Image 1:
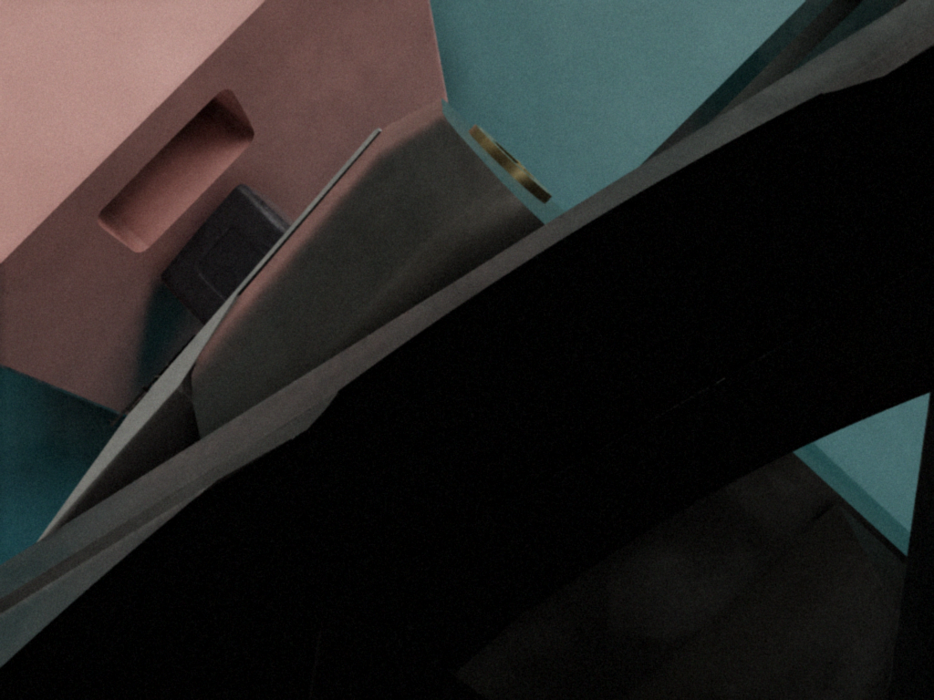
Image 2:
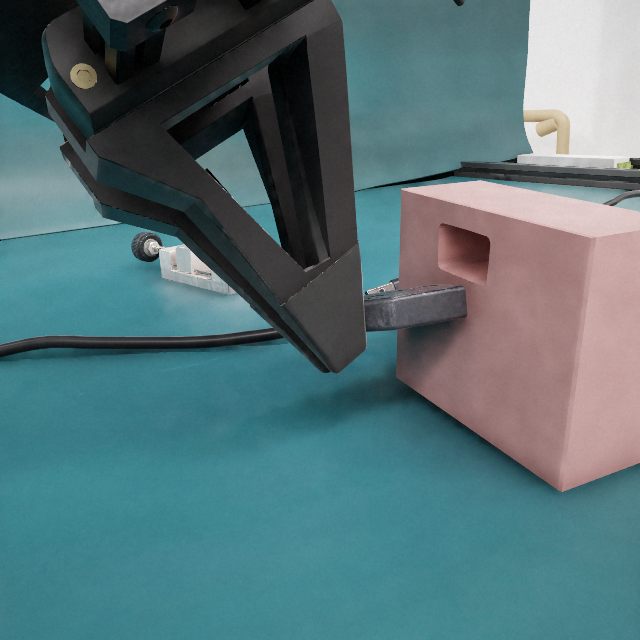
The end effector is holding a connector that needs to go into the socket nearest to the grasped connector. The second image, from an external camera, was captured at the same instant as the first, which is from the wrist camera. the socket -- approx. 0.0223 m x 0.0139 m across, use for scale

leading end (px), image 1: [212, 234]
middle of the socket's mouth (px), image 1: [181, 174]
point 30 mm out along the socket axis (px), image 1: [357, 329]
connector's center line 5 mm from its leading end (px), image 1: [236, 258]
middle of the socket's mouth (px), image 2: [462, 253]
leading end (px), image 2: [450, 299]
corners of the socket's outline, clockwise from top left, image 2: [439, 221], [490, 237], [486, 288], [437, 268]
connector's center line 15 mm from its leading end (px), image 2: [404, 307]
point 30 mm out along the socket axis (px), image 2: [369, 268]
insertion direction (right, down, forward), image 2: [0.89, -0.17, 0.42]
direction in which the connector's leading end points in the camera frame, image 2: [0.92, -0.15, 0.36]
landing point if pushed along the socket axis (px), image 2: [454, 299]
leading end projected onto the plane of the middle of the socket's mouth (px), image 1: [205, 227]

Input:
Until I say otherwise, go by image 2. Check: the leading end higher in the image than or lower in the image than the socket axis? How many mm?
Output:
12 mm lower

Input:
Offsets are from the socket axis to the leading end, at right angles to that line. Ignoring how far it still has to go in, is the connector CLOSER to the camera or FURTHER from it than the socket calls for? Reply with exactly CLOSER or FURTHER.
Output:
FURTHER

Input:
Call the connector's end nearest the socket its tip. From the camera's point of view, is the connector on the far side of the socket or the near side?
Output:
The far side

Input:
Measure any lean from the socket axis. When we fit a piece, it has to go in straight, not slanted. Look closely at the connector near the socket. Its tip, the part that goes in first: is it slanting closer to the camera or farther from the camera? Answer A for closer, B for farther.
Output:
A

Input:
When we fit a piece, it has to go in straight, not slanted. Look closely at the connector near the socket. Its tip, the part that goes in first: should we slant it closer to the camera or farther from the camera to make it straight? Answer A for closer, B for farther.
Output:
B

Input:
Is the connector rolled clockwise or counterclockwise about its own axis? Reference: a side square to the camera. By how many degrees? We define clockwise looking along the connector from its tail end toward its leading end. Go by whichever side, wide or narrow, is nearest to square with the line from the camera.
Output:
8° clockwise

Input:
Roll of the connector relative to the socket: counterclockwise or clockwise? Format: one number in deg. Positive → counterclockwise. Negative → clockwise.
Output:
14

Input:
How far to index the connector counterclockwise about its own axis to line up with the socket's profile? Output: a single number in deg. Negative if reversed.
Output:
-14

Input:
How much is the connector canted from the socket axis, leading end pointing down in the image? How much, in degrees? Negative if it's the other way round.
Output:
1
